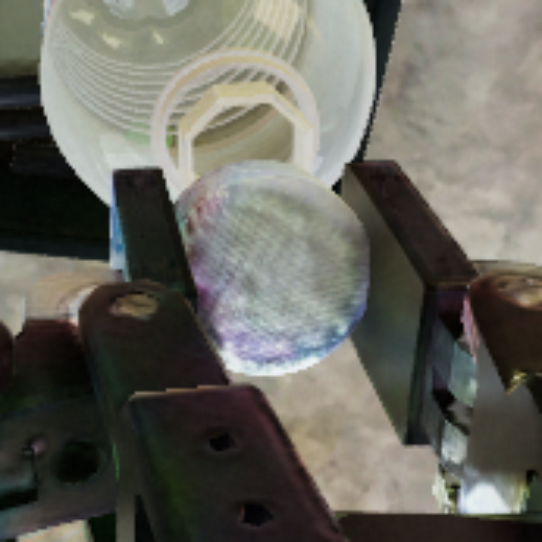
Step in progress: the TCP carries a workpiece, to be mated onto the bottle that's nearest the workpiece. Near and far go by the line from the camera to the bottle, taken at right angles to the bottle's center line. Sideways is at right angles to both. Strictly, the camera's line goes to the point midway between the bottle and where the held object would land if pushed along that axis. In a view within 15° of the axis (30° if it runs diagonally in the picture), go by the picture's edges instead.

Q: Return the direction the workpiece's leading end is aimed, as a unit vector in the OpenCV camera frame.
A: [0.02, -0.22, 0.97]
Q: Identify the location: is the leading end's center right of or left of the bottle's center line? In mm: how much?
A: Left, 5.1 mm
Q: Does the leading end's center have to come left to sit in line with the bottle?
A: No
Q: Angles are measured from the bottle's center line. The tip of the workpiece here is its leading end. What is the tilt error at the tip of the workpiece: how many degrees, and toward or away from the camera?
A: 8° away from the camera
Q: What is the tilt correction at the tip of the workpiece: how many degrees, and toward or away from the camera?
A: 8° toward the camera
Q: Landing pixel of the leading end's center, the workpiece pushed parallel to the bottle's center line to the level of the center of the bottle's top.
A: (219, 175)
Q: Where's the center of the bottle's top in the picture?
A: (247, 157)
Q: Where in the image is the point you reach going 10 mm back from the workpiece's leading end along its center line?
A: (269, 278)
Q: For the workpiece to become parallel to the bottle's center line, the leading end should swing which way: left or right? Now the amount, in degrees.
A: Right, 5 degrees
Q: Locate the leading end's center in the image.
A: (254, 258)
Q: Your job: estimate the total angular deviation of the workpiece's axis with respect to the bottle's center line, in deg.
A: 9 degrees
